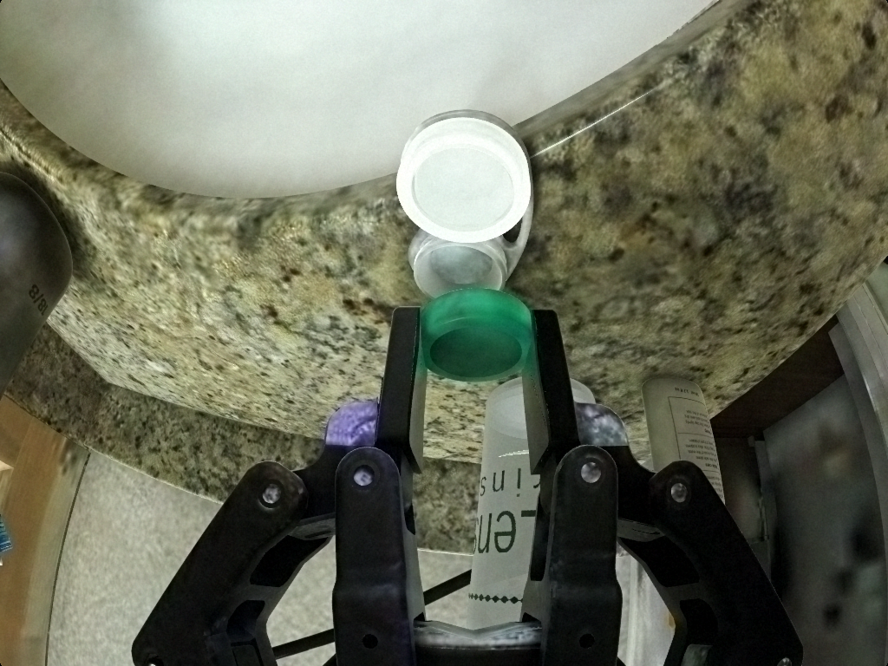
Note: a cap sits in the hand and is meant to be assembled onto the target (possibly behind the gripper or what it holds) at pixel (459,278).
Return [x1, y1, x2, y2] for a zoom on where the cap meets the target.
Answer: [340, 190, 570, 420]
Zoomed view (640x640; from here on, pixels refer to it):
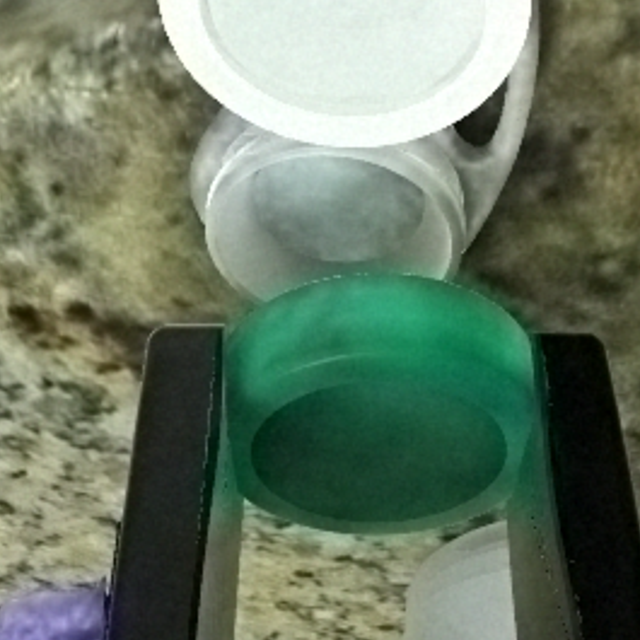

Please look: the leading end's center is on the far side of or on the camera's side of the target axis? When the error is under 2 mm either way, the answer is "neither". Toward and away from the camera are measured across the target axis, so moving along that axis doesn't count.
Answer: far side

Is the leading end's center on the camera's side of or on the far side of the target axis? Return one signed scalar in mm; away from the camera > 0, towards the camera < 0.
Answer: 3

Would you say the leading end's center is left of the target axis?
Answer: no

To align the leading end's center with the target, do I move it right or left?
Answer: left

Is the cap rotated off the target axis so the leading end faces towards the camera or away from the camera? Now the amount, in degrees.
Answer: 1° away

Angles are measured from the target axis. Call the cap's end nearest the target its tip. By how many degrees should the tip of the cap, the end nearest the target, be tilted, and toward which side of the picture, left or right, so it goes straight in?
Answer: 5° to the right

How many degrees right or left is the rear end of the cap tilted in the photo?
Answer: 5° right.
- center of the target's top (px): (332, 246)
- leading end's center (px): (377, 379)
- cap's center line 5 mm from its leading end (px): (378, 422)
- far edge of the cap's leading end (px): (365, 466)
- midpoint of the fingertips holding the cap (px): (377, 386)
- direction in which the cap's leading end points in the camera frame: [0.03, -0.80, 0.59]
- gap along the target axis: 14 mm
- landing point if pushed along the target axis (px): (385, 270)
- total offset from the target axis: 6 mm
